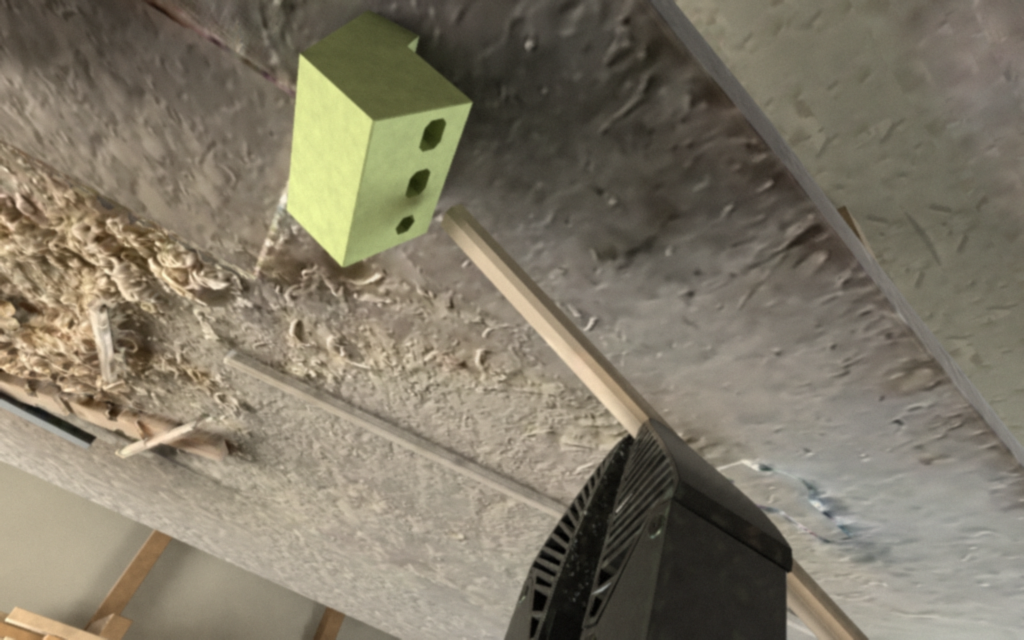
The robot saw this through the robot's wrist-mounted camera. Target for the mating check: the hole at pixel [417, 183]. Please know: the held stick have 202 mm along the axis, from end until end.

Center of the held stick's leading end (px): (451, 216)
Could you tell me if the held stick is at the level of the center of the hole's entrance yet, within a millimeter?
No
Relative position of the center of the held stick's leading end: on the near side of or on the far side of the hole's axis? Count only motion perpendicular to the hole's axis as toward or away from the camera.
Far side
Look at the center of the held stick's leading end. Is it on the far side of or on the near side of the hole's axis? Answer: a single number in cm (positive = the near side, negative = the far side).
-0.89
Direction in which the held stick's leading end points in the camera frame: [-0.65, -0.72, 0.24]
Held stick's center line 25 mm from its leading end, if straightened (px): (501, 262)
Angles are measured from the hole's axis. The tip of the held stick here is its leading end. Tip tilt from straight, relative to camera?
2.3° away from the camera.
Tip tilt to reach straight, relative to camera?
2.3° toward the camera.
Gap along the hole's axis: 1.31 cm
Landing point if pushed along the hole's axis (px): (426, 192)
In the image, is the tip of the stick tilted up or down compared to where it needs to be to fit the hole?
up
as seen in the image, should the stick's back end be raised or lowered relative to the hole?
it should be raised.
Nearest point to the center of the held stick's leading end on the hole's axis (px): (443, 207)
